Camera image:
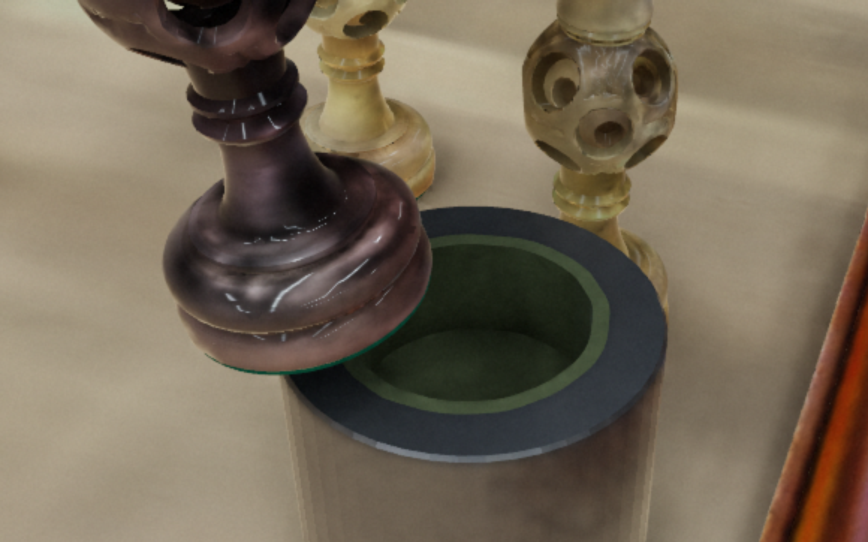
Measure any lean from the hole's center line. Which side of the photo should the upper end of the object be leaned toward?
The right.
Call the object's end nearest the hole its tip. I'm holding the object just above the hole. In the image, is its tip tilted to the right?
Yes
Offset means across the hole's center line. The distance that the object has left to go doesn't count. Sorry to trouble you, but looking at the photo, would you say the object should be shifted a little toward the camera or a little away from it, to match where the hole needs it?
away
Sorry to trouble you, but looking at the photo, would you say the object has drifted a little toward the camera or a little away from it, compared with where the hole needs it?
toward
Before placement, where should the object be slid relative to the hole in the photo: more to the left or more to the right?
It should be slid more to the right.
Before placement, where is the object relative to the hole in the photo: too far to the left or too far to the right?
It's too far to the left.
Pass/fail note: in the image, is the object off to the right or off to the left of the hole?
Off to the left
